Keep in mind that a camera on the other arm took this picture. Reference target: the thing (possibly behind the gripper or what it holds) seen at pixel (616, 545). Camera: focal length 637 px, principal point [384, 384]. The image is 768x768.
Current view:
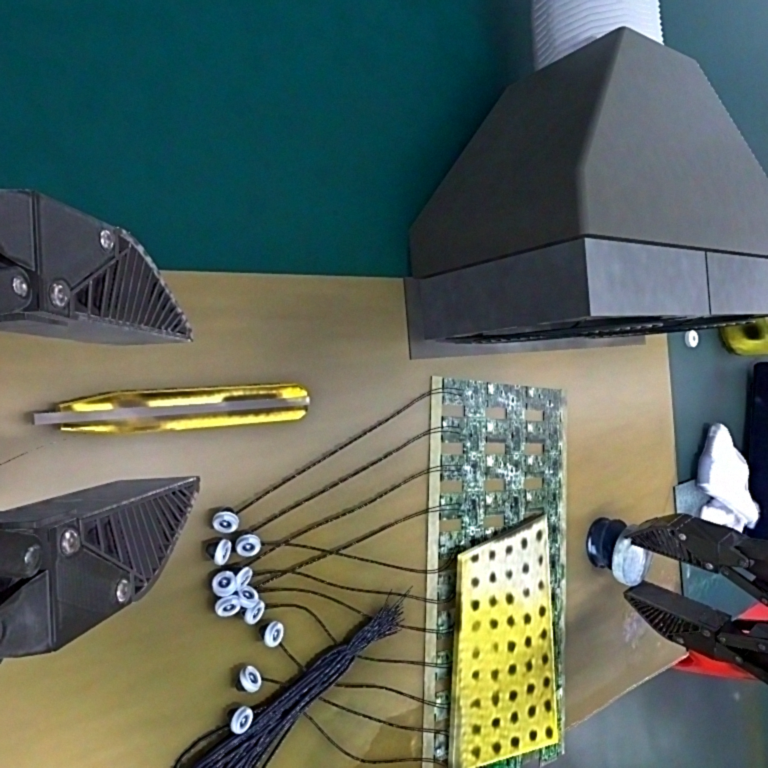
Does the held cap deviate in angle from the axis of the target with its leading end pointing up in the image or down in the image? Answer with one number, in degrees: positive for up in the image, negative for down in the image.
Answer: 8.4
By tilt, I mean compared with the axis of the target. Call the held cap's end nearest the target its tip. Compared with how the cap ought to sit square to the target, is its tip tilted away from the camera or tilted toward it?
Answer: Toward it
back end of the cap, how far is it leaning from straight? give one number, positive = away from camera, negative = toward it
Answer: +4.2°
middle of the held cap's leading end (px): [628, 553]
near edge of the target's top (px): [602, 542]
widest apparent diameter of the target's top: 52 px
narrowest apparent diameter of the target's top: 29 px
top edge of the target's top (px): [619, 519]
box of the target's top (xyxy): [602, 519, 631, 571]
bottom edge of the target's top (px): [614, 571]
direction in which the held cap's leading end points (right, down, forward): [-0.63, -0.12, 0.76]
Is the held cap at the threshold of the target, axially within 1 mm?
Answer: no
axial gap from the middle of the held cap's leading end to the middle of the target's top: 9 mm
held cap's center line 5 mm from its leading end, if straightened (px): [634, 554]
